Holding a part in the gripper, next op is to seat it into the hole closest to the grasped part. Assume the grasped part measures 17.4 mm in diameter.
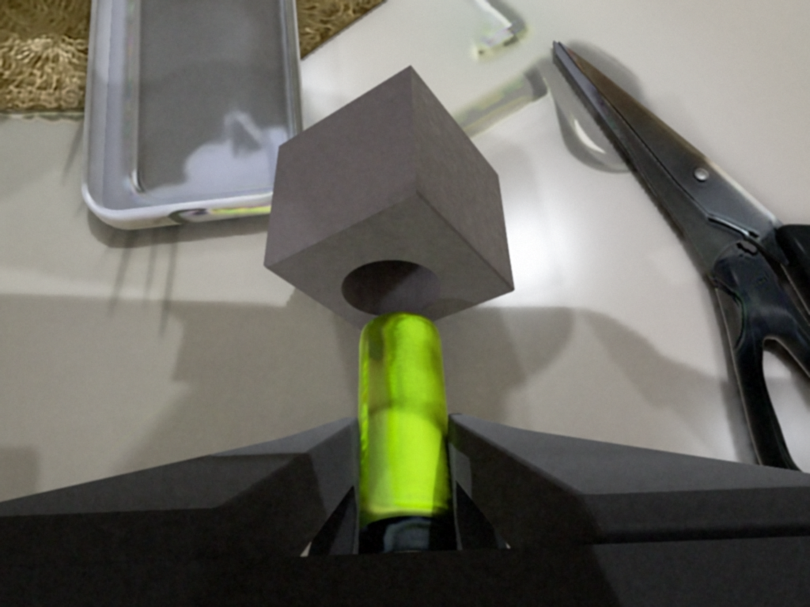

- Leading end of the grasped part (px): [399, 333]
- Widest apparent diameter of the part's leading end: 78 px
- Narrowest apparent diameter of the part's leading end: 47 px
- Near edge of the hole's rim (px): [390, 259]
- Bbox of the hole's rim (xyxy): [341, 259, 441, 316]
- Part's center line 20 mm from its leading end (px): [402, 415]
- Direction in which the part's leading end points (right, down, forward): [-0.03, -0.77, 0.63]
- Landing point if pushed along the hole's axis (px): [399, 302]
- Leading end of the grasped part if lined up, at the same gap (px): [391, 321]

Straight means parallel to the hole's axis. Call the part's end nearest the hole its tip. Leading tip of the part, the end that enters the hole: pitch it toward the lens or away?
Toward the lens

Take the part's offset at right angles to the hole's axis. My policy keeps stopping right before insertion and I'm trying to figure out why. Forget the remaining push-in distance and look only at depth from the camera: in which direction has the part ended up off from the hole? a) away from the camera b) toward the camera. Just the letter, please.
a

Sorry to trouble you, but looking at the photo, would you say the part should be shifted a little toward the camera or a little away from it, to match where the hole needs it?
toward

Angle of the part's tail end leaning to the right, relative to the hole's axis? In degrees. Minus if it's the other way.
1
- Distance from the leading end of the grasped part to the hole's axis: 5.0 mm
